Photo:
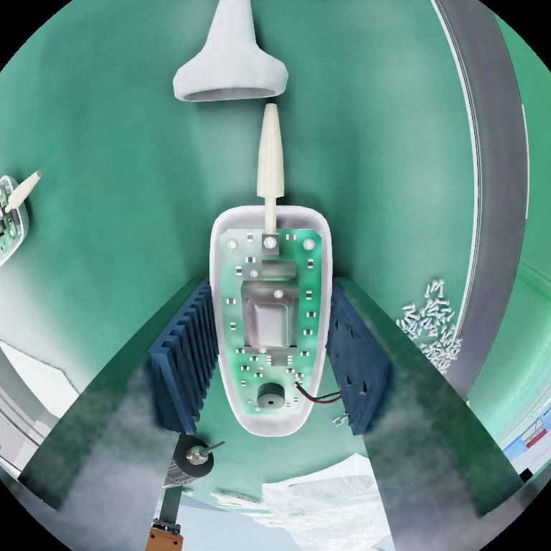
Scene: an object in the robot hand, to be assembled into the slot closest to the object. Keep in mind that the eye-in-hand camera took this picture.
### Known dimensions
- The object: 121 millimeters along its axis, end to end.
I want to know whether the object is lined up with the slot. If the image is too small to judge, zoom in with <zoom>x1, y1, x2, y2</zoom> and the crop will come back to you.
<zoom>130, 0, 370, 240</zoom>
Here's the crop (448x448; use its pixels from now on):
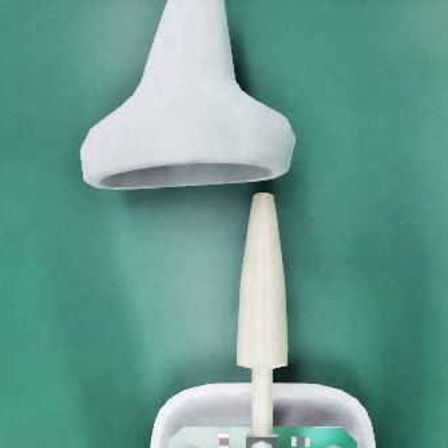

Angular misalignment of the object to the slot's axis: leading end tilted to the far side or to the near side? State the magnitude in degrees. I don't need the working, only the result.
9.4° to the far side

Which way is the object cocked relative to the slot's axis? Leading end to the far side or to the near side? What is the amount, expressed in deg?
9.4° to the far side

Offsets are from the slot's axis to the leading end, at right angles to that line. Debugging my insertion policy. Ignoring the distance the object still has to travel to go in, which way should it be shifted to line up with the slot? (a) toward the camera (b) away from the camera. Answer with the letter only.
a

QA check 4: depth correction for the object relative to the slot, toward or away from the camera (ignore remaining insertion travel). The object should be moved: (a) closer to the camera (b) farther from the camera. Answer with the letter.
a
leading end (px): (263, 196)
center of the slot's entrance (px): (183, 174)
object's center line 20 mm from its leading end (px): (262, 332)
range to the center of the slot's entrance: 6.0 cm
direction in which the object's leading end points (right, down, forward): [0.00, -0.95, -0.30]
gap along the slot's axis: 2 mm
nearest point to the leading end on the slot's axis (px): (183, 185)
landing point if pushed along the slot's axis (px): (263, 185)
